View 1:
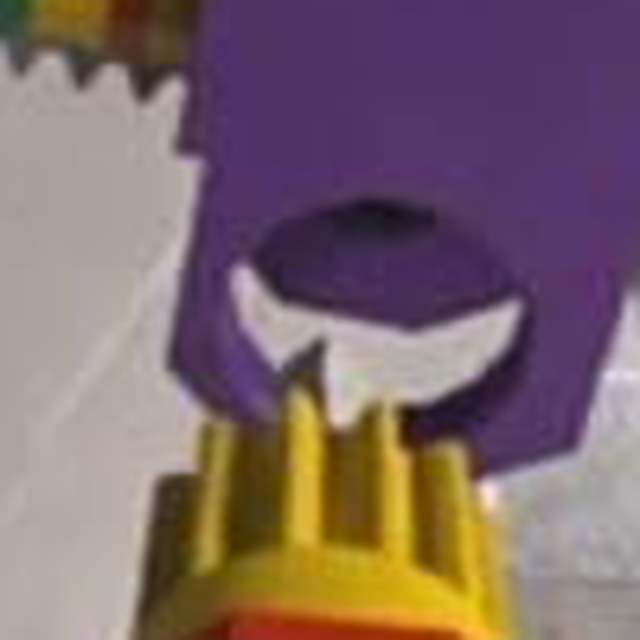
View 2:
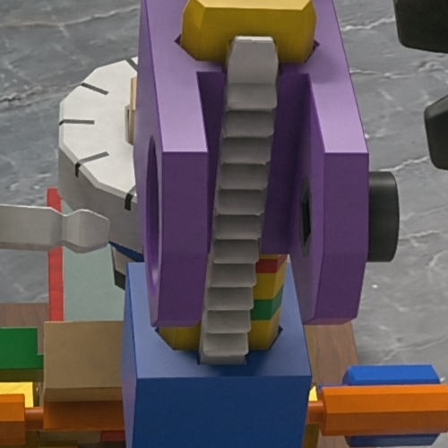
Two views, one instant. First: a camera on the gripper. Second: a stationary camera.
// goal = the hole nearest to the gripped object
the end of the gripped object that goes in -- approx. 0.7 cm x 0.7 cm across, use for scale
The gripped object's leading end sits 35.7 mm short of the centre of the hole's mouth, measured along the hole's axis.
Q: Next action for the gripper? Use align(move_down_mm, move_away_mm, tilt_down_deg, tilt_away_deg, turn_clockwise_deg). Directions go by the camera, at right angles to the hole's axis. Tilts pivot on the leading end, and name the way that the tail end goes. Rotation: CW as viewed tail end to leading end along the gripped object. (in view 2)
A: align(-2.9, -4.0, 4, 0, -9)
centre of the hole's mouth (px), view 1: (383, 181)
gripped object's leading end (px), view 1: (321, 361)
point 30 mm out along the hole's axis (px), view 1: (373, 344)
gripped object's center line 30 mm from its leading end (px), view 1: (319, 602)
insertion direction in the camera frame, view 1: [0.09, -0.39, 0.92]
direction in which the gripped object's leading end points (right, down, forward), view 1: [0.03, -0.36, 0.93]
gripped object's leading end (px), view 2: (108, 233)
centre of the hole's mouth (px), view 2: (305, 216)
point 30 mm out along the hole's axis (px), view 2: (141, 217)
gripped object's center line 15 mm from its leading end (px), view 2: (24, 228)
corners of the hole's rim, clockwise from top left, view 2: (307, 189), (310, 229), (304, 243), (301, 203)
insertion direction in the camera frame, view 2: [0.97, -0.01, 0.23]
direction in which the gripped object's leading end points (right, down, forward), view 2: [0.97, 0.05, 0.24]
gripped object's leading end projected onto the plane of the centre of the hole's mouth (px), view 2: (302, 232)
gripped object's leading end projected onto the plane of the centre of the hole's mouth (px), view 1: (342, 163)
